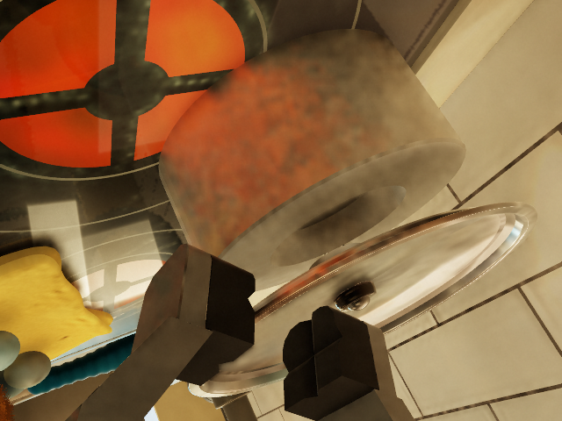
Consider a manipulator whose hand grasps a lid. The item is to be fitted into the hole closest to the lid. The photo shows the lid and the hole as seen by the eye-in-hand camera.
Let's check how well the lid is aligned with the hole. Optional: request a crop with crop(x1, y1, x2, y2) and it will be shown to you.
crop(220, 70, 490, 340)
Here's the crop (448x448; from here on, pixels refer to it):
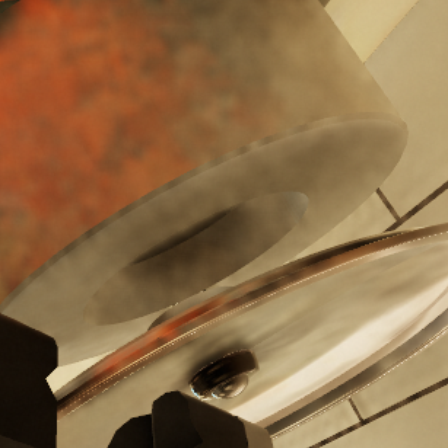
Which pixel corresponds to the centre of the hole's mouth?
[196, 263]
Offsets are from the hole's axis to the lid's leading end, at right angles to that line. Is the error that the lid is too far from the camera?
Yes
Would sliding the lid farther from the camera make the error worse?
Yes
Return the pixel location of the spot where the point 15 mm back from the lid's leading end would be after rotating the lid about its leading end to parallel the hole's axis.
[237, 396]
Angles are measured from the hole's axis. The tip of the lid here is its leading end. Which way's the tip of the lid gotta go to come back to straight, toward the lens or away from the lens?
Toward
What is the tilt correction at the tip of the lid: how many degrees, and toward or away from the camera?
7° toward the camera
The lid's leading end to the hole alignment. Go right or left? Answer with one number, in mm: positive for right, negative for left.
+4.6
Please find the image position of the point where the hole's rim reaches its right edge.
[308, 202]
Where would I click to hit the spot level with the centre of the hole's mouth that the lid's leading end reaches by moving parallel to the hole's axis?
[173, 279]
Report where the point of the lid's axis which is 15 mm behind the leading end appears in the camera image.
[235, 395]
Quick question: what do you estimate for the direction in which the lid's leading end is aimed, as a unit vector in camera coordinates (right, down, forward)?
[-0.40, -0.80, 0.44]
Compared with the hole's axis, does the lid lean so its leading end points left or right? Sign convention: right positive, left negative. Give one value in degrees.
0
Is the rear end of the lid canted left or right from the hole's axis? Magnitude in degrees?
0 degrees
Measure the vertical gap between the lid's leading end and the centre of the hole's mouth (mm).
6.8 mm
